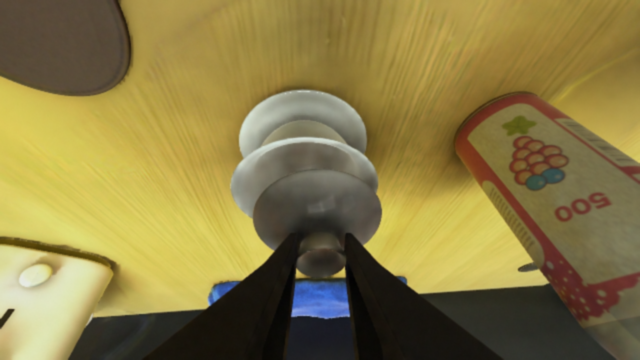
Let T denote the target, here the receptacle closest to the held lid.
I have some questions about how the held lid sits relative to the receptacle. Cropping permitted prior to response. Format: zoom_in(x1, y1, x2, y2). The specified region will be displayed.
zoom_in(180, 50, 490, 360)
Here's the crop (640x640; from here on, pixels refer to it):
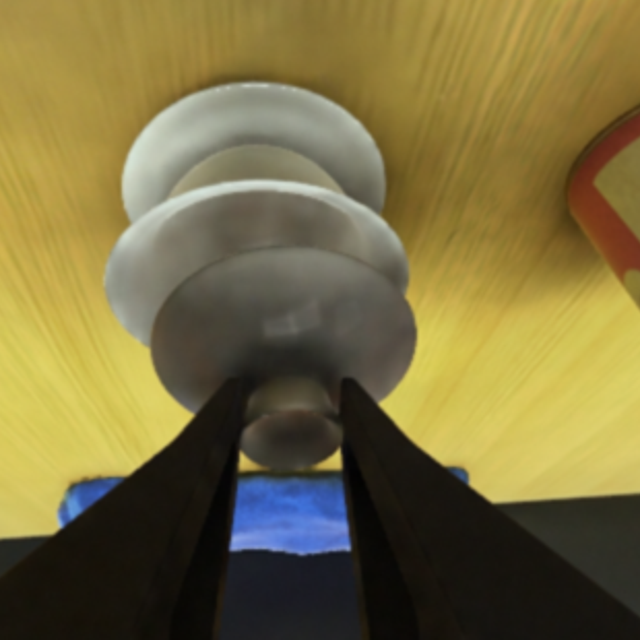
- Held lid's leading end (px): (285, 351)
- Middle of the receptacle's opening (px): (260, 300)
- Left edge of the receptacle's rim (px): (119, 309)
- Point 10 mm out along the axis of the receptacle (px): (261, 328)
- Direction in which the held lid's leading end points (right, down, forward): [-0.06, -0.59, 0.80]
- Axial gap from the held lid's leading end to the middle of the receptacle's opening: 14.5 mm
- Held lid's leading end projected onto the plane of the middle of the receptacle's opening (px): (281, 310)

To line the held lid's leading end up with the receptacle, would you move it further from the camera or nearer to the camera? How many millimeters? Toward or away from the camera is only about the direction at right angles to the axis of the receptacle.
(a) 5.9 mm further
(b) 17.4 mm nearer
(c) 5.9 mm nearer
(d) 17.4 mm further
c

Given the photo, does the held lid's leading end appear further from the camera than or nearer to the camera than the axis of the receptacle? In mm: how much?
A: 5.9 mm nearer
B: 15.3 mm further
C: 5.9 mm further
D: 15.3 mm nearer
C

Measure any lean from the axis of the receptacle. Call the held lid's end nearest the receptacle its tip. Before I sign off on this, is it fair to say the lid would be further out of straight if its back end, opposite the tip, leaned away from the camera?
No

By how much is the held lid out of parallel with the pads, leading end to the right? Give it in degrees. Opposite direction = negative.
-3

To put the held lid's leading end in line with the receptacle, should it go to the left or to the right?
Left
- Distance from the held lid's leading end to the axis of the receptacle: 8.6 mm
